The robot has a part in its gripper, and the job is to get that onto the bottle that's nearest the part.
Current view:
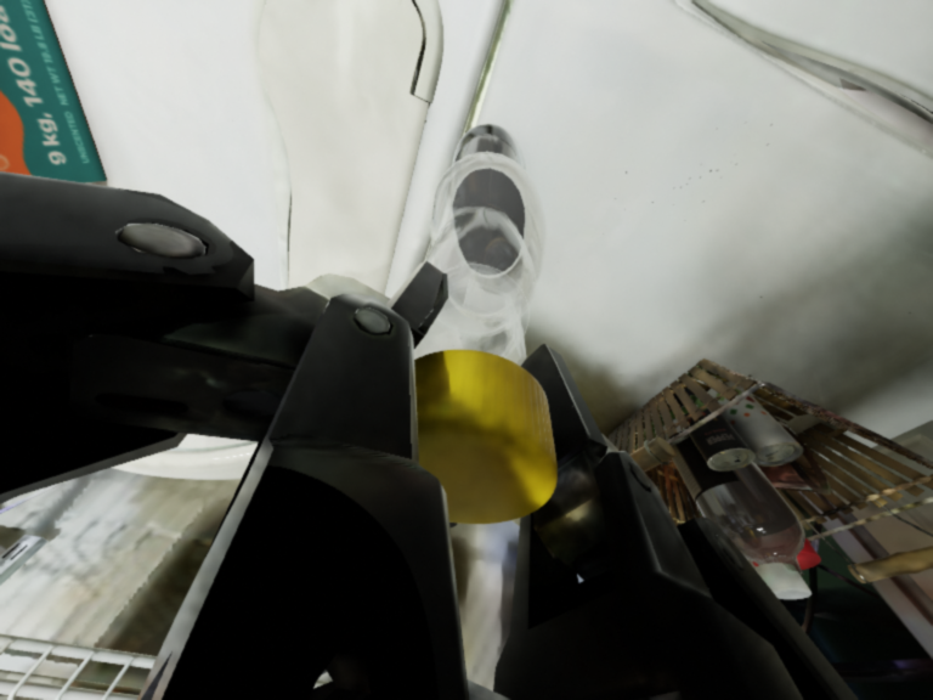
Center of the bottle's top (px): (466, 355)
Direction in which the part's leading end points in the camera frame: [0.09, -0.61, 0.79]
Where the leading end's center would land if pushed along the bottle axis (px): (472, 369)
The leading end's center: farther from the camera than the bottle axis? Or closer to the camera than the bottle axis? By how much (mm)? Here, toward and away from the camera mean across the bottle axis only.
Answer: 4.1 mm farther
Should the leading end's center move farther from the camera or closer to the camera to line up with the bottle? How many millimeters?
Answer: 4.1 mm closer
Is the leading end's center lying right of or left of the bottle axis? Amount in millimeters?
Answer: 1.8 mm right
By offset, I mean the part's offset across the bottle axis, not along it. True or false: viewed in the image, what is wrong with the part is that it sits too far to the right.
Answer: True
